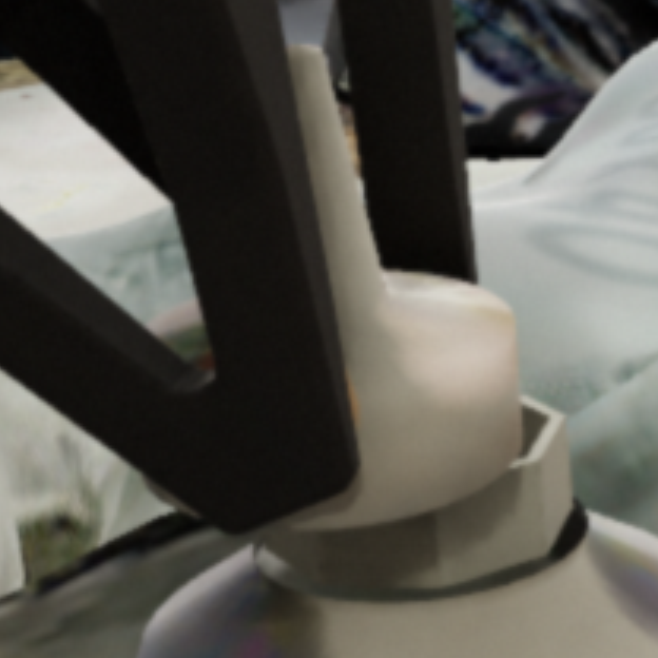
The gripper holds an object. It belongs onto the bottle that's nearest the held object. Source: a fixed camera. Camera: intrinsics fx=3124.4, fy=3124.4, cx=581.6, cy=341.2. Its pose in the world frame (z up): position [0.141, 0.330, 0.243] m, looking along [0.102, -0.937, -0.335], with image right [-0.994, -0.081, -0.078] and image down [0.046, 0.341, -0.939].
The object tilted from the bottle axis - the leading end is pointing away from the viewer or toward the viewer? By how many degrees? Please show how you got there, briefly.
If it were straight, the object would be seen about 69° from end-on
It's seen about 67° from end-on
Its back end leans 69 - 67 = 2° toward the viewer, so its leading end points away from the viewer
Final answer: Away, 2°
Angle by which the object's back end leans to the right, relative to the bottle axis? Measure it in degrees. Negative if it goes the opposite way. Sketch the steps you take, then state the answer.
Leading end at [333, 457]
30 mm back along its center line: [307, 163]
If it were straight, that would be at [299, 162]
The difference has a component of 7.2 px to the right
At about 10.68 px/mm, that's 7.2 / 10.68 = 0.7 mm
Its back end leans asin(0.7 / 30) = 1° that way, so its leading end points to the left
Final answer: 1
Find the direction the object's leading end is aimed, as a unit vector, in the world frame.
[0.03, -0.02, -1.00]
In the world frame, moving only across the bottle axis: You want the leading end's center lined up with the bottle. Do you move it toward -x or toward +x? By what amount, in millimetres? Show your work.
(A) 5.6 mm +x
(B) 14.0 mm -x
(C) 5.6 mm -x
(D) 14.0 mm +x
Move to the right ≈ 7.8 mm, along [-0.98, -0.18, 0.00]
Move away from the viewer ≈ 11.4 mm, along [0.18, -0.98, 0.00]
x: 7.8 × -0.98 + 11.4 × 0.18 = -5.6 mm
Final answer: C
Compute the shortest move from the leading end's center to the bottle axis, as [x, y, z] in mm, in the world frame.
[-5.6, -12.6, 0.0]
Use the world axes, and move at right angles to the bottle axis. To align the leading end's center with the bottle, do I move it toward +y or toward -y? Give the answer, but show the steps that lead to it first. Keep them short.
Move to the right ≈ 7.8 mm, along [-0.98, -0.18, 0.00]
Move away from the viewer ≈ 11.4 mm, along [0.18, -0.98, 0.00]
y: 7.8 × -0.18 + 11.4 × -0.98 = -12.6 mm
Final answer: -y
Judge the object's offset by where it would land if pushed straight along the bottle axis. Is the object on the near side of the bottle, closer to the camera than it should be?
Yes
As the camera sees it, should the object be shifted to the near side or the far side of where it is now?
the far side
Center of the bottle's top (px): [410, 434]
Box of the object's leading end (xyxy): [142, 387, 521, 537]
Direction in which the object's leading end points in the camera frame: [0.05, 0.93, 0.35]
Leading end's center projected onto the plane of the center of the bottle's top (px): [336, 485]
